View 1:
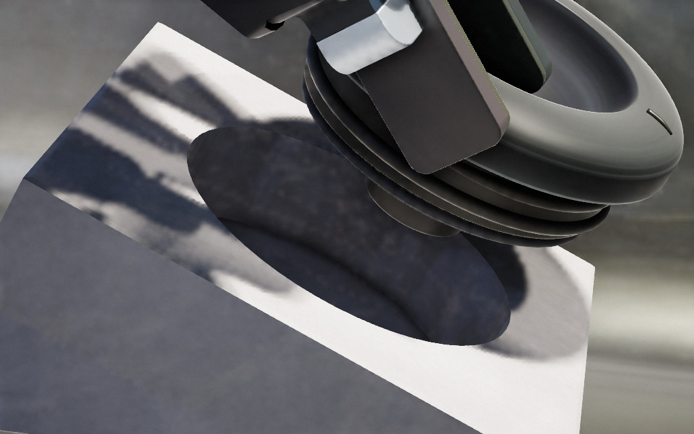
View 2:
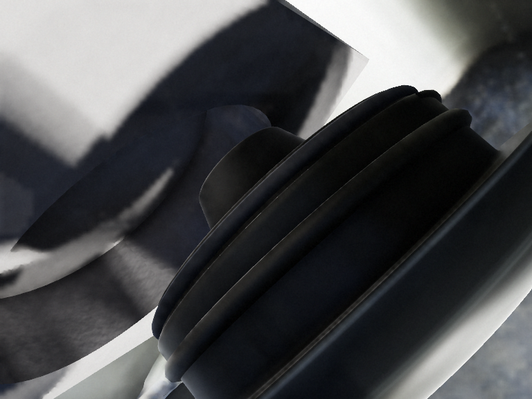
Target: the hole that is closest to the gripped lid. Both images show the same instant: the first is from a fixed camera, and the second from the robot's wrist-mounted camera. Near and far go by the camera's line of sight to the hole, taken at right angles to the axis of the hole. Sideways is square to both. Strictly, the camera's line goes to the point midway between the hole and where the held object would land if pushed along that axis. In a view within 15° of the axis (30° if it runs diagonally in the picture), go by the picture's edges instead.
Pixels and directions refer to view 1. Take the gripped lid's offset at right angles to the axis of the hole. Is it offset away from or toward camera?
Away
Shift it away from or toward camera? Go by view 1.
Toward
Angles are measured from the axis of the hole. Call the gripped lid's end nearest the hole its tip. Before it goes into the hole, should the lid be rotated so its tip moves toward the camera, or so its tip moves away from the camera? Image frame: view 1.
It should be rotated so its tip moves toward the camera.
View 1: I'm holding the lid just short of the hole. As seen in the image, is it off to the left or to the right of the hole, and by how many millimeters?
To the right, 9 mm
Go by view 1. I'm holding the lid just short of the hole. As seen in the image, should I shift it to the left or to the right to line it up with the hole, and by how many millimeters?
To the left, 9 mm
